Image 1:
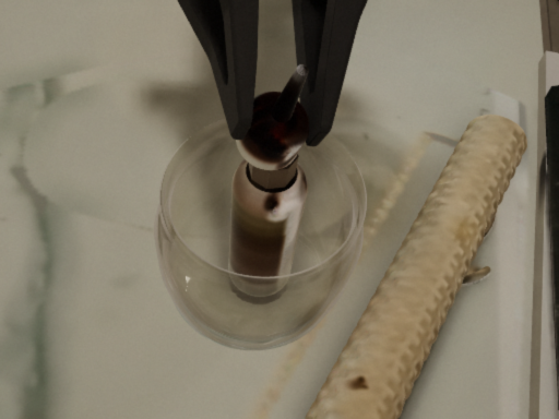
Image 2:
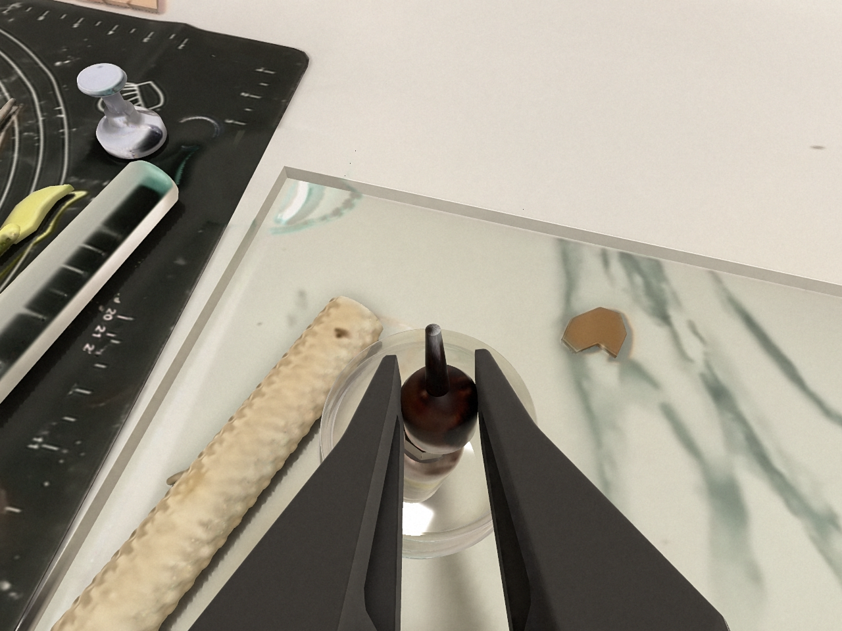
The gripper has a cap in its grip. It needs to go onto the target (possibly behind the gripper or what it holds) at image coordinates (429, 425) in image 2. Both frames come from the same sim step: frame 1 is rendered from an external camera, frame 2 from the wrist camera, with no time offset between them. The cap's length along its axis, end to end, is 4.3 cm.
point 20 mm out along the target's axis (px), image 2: (435, 404)
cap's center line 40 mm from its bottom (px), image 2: (433, 335)
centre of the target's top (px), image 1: (274, 151)
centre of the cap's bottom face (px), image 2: (440, 421)

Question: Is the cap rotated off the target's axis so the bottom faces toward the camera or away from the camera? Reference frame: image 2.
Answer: toward

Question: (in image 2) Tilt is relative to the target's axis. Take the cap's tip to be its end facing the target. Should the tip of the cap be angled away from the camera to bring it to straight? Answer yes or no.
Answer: yes
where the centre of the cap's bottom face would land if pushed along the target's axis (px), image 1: (265, 150)
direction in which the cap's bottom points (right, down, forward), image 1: [-0.24, 0.35, 0.91]
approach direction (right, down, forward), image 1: [-0.10, 0.54, 0.84]
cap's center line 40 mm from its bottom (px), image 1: (300, 74)
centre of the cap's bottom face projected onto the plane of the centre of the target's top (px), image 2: (439, 426)
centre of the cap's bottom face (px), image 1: (266, 142)
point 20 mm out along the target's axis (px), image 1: (280, 110)
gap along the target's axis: 4.4 mm

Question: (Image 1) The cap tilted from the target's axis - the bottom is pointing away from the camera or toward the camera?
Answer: away

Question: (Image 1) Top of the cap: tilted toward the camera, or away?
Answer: Toward

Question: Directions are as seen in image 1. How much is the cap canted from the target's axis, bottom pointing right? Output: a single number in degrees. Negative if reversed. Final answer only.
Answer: -9
